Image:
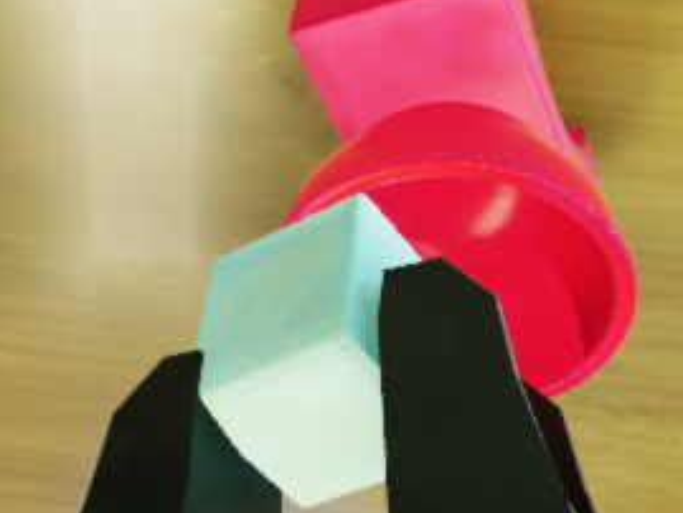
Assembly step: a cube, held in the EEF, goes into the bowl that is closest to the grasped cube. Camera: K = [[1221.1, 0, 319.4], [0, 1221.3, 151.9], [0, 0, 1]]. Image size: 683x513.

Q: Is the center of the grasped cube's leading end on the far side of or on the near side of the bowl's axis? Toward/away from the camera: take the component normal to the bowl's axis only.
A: Near side

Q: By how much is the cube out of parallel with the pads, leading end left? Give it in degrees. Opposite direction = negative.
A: 0

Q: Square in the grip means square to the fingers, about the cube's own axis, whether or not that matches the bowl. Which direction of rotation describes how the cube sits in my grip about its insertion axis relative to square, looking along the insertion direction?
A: Counterclockwise

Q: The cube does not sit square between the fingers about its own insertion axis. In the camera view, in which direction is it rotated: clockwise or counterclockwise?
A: Counterclockwise

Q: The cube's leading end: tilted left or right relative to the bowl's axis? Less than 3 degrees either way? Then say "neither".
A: neither

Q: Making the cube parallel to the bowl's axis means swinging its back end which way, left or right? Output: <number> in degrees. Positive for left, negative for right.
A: +1

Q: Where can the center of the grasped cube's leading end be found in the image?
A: [339, 281]

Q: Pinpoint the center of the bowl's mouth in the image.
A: [447, 302]

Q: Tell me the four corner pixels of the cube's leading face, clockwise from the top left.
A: [211, 256], [362, 186], [466, 306], [319, 365]

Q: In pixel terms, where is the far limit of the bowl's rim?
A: [435, 405]

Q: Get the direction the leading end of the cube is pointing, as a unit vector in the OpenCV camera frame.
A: [0.09, -0.64, 0.76]

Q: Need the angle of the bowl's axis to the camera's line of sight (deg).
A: 47 degrees

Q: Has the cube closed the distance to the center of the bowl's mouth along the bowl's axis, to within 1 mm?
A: Yes

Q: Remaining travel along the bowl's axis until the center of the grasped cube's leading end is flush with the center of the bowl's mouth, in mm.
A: 1 mm

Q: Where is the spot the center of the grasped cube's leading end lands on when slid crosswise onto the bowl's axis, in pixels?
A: [447, 305]

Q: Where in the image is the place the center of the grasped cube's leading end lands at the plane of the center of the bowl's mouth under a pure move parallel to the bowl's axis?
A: [340, 278]
